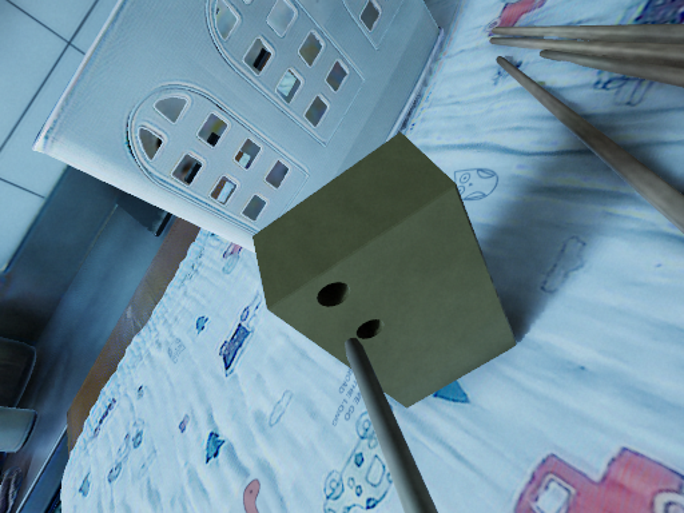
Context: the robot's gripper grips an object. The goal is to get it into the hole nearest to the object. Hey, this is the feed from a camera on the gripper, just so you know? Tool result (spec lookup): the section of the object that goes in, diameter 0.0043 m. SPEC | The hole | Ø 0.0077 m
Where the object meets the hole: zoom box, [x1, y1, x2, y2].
[200, 190, 500, 490]
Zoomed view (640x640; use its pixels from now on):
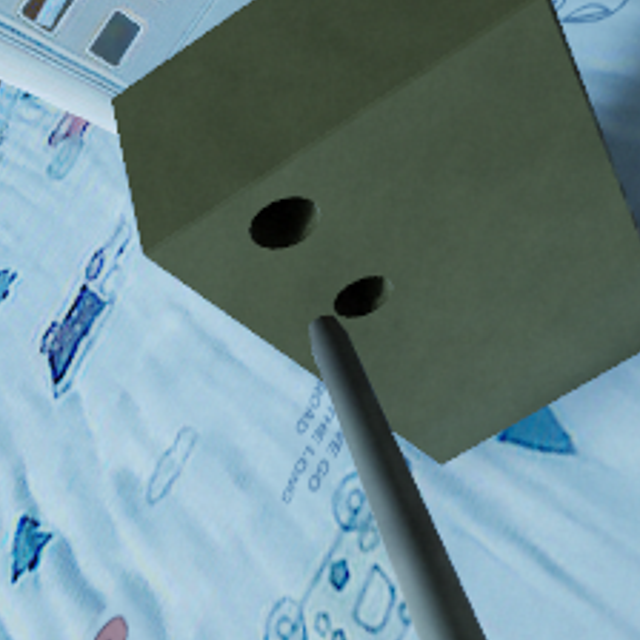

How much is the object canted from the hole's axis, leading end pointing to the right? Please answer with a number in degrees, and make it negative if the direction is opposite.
-1

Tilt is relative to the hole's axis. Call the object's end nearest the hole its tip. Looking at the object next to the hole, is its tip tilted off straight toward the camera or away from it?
Its tip is tilted off toward the camera.

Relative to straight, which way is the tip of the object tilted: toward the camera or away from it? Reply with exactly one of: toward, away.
toward

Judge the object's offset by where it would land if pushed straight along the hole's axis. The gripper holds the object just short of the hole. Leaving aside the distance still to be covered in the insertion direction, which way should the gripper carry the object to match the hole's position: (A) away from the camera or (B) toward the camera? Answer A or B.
B

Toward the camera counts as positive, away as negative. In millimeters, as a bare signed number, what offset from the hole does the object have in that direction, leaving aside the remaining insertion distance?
-0.8
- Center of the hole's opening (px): (285, 223)
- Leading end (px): (322, 323)
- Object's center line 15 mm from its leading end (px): (386, 479)
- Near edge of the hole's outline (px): (276, 200)
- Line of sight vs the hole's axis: 50°
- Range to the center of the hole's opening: 8.0 cm
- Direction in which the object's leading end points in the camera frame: [-0.32, -0.68, 0.66]
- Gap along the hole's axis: 0.0122 m
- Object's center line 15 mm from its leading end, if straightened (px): (382, 475)
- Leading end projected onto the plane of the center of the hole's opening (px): (285, 229)
